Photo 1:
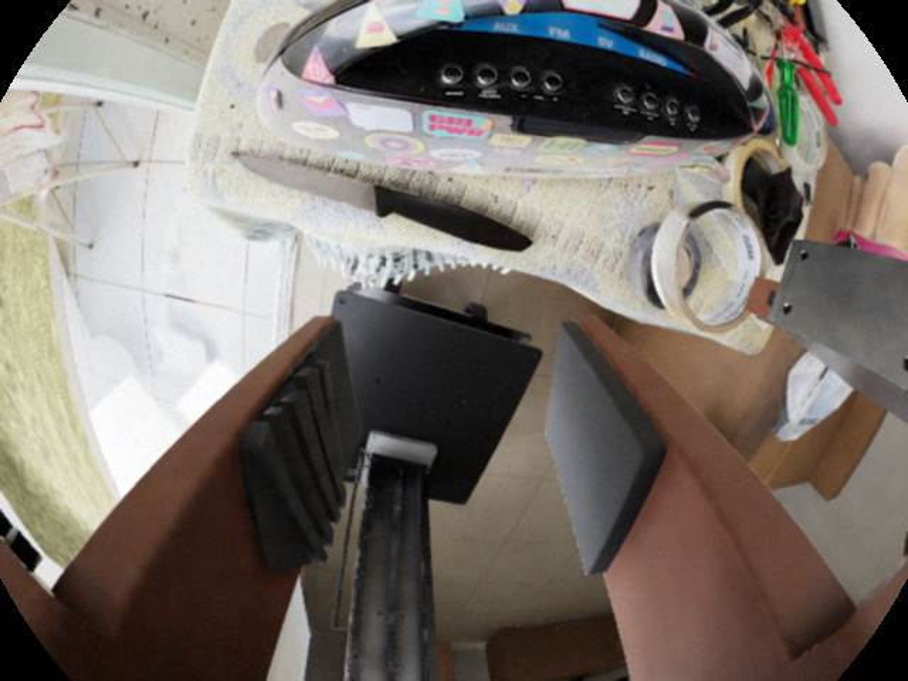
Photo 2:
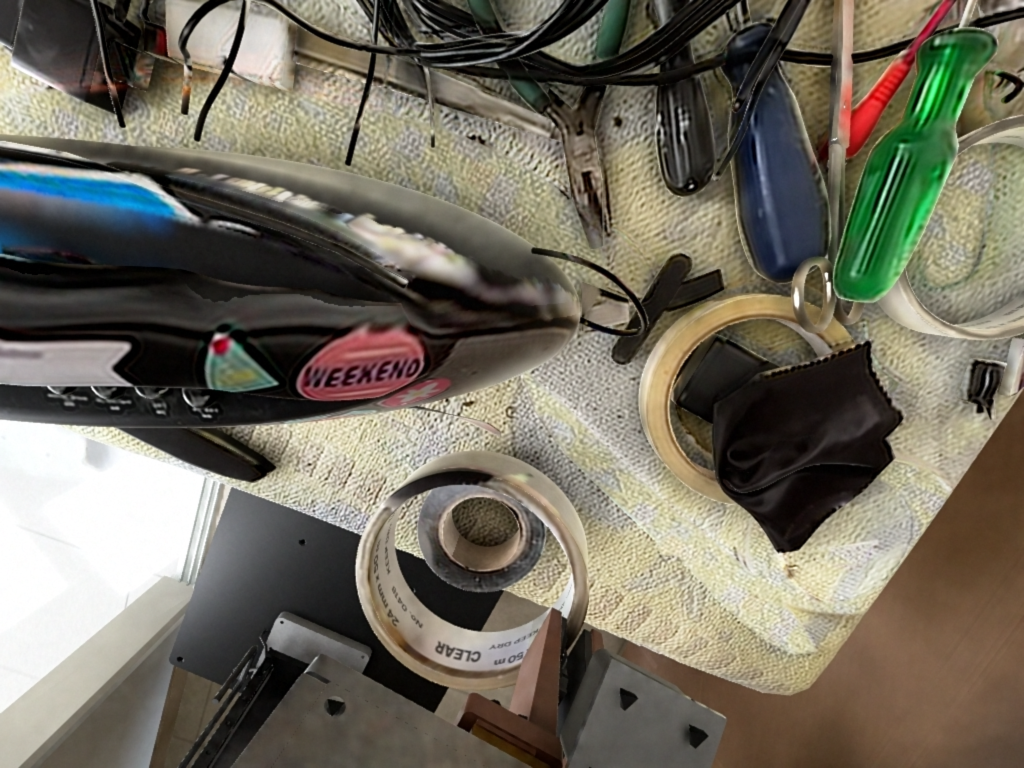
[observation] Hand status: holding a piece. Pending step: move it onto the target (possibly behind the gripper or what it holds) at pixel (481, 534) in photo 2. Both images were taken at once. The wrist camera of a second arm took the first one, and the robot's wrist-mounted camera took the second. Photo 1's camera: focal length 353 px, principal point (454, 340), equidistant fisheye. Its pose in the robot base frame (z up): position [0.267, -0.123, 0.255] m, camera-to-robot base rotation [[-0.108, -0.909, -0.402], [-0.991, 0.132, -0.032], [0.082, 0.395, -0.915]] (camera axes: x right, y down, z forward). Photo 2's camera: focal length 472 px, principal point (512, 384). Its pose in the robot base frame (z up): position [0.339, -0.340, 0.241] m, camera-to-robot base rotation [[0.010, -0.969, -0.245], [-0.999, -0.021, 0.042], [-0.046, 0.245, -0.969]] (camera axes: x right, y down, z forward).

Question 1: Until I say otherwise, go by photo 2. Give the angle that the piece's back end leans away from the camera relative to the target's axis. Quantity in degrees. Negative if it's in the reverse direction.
-5.1

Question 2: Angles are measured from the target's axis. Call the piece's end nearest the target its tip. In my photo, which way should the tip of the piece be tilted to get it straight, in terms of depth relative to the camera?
Toward the camera

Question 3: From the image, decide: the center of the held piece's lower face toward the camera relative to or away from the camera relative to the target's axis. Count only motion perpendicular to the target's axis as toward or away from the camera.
toward

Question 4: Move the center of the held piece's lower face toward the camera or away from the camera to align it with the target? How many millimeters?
12.6 mm away

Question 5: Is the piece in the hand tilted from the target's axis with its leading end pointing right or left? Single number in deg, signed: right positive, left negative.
5.3

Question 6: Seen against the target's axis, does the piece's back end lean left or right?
left

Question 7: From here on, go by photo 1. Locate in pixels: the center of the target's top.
(672, 268)

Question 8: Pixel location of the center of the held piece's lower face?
(701, 262)

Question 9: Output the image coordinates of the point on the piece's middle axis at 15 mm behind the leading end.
(714, 265)

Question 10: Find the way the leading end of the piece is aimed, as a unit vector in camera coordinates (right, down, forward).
[0.00, -0.31, 0.95]

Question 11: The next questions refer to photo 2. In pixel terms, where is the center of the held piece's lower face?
(482, 548)

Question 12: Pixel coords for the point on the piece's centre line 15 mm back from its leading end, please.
(476, 565)

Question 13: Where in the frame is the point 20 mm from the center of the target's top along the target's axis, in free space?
(476, 557)

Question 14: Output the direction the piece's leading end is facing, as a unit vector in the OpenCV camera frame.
[0.12, -0.14, 0.98]

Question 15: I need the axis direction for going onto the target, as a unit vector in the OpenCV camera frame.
[0.05, -0.24, 0.97]

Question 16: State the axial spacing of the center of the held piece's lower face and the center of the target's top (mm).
30.9

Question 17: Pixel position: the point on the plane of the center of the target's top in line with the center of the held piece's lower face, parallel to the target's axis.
(488, 513)

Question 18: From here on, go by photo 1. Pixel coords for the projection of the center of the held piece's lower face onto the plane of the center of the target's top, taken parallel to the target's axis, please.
(677, 254)
